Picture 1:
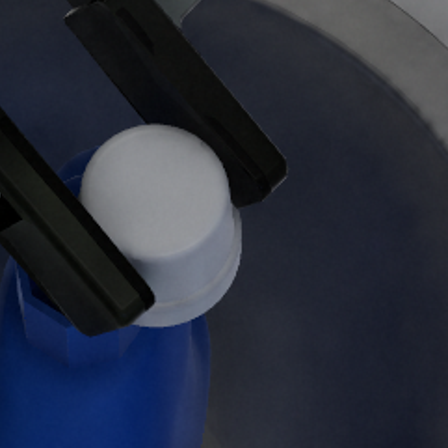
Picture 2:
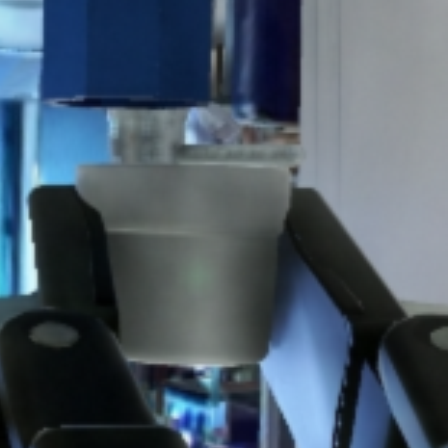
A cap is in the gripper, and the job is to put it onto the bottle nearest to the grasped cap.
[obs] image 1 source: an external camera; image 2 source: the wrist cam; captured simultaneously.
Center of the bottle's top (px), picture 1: (80, 264)
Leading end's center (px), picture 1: (155, 247)
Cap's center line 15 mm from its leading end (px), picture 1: (155, 210)
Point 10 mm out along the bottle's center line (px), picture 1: (79, 240)
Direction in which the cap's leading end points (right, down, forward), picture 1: [0.03, 0.36, 0.93]
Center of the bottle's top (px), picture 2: (125, 104)
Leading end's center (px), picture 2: (181, 166)
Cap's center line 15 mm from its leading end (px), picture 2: (178, 290)
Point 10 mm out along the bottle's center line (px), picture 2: (124, 190)
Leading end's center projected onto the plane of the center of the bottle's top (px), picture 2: (182, 110)
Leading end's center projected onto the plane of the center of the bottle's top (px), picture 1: (155, 264)

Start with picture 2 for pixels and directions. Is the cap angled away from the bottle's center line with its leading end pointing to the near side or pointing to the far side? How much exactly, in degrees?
0 deg

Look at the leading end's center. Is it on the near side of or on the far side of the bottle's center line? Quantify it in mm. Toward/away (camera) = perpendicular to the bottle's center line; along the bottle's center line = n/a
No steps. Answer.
9.2 mm to the far side

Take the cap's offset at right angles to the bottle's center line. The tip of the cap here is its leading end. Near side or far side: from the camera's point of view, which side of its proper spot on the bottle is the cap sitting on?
Far side
